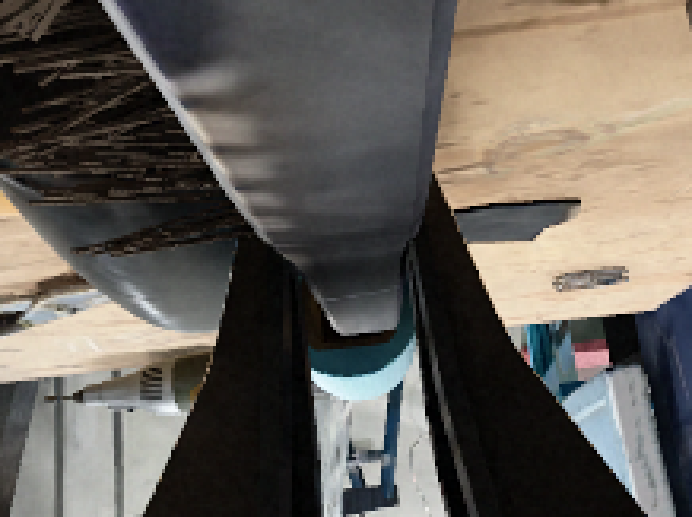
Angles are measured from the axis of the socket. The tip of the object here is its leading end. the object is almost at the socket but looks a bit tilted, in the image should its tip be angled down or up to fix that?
its tip should be angled down.
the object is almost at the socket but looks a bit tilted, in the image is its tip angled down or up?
its tip is angled up.
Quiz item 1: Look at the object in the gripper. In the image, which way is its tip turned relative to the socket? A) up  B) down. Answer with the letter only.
A
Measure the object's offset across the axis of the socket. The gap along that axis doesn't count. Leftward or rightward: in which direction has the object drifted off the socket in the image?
Rightward
